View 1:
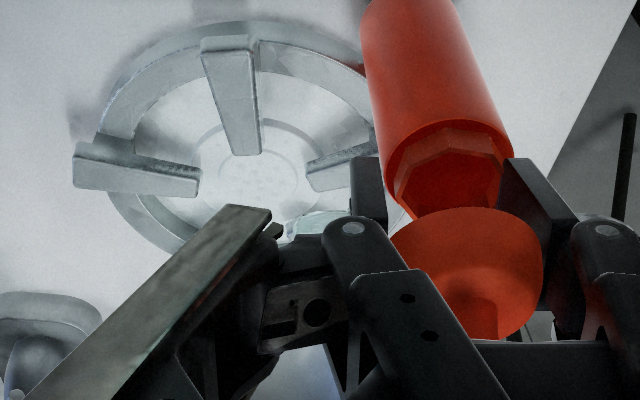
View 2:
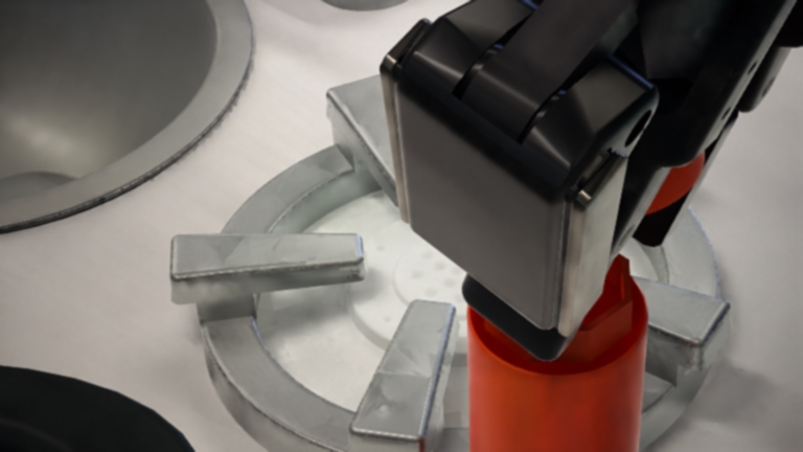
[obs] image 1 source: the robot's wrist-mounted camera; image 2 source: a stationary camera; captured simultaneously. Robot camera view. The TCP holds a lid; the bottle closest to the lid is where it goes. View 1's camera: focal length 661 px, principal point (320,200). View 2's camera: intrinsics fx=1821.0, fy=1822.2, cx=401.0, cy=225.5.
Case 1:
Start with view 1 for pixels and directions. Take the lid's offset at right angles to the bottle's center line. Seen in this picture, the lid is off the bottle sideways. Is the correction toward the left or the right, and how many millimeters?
Toward the right, 2 mm
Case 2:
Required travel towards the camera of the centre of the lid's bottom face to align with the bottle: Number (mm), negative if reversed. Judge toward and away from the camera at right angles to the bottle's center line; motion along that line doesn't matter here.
-8
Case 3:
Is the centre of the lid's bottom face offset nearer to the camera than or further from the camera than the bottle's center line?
nearer
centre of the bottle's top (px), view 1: (452,190)
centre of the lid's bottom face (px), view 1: (456,263)
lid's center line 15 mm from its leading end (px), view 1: (468,320)
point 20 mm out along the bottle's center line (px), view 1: (464,249)
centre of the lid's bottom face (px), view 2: (603,155)
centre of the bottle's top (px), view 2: (557,280)
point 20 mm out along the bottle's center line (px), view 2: (556,198)
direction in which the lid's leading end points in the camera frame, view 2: [0.06, 0.75, 0.66]
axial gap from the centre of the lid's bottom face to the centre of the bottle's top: 30 mm
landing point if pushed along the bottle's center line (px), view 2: (601,281)
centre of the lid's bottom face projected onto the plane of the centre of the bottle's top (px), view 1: (439,170)
